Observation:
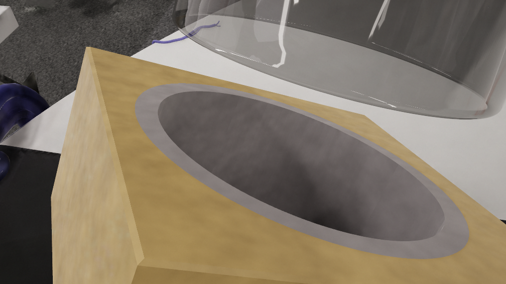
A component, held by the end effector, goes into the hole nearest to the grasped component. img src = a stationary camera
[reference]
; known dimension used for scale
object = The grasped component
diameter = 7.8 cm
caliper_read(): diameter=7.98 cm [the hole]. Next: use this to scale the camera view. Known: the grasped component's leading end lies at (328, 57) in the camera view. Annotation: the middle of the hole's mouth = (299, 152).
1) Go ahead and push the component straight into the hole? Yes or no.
No. Tilt the component's rear end 4.8 deg right, pivoting on its leading end. Move the component 2.9 mm right and 5.4 mm farther from the camera. Then guide it straight in.

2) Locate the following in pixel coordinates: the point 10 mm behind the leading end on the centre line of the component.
(342, 16)

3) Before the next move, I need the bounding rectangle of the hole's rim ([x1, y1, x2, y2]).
[158, 91, 444, 240]

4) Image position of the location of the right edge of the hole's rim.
(443, 212)

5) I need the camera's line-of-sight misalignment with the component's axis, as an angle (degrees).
80.8

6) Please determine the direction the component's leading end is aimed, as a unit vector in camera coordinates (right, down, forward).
[-0.22, 0.88, 0.43]

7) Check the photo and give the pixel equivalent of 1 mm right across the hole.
3.7

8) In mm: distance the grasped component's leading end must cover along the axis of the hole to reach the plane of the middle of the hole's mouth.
26.5 mm

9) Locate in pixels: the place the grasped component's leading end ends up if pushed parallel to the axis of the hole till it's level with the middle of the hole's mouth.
(286, 153)
